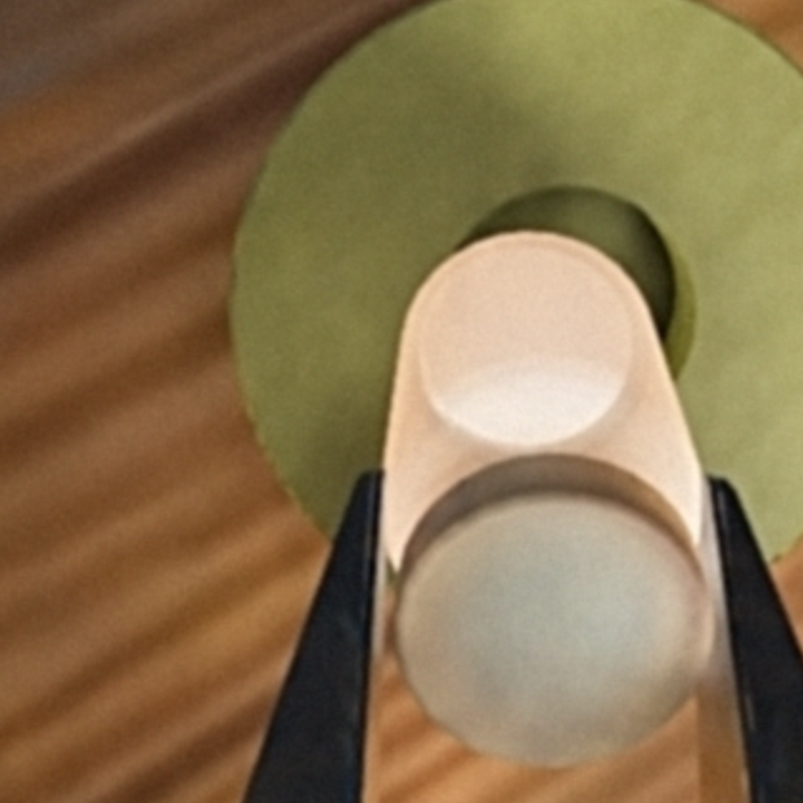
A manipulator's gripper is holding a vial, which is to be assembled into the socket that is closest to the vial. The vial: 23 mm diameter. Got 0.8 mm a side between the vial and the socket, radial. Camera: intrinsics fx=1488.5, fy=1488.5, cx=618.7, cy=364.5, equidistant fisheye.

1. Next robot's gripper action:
Swing the vial's rear end 11° toward the top of the picture, pivoting on its leading end. Shift the vial 4 mm to the right and 2 mm toward the top of the picture. Then push it straight in.
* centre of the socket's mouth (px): (567, 315)
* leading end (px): (527, 348)
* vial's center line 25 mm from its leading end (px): (537, 459)
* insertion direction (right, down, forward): [-0.07, -0.17, 0.98]

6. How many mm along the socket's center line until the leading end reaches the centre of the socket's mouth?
Can't tell exactly from nearly end-on: roughly 0 to 9 mm. A side view would settle it.
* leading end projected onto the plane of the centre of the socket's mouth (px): (527, 338)
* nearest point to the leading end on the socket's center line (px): (569, 323)
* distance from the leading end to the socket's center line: 4 mm
